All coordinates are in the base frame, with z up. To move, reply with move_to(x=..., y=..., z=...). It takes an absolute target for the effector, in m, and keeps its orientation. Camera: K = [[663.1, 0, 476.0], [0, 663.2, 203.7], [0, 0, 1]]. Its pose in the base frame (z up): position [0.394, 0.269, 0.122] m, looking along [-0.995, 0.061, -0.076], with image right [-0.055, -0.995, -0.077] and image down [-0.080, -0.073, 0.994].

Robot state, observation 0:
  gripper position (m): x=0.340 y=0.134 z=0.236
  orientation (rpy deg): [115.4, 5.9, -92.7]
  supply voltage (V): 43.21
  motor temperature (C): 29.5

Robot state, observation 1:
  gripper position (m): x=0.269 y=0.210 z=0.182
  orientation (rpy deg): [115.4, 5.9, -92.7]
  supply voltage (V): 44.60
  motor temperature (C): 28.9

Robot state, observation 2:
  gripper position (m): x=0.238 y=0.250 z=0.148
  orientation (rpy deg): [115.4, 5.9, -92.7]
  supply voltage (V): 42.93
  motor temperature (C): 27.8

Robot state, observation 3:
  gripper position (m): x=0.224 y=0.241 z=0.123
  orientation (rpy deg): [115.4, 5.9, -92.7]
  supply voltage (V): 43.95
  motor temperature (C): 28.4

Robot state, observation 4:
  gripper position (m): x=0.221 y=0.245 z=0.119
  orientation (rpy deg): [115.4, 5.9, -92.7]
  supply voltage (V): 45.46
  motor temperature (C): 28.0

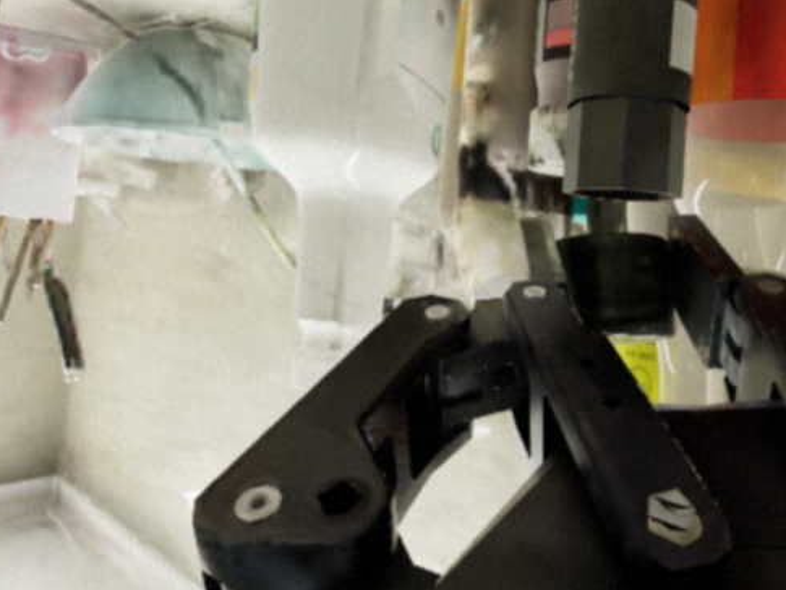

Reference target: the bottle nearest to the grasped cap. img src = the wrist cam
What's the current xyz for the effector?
x=0.221 y=0.245 z=0.119
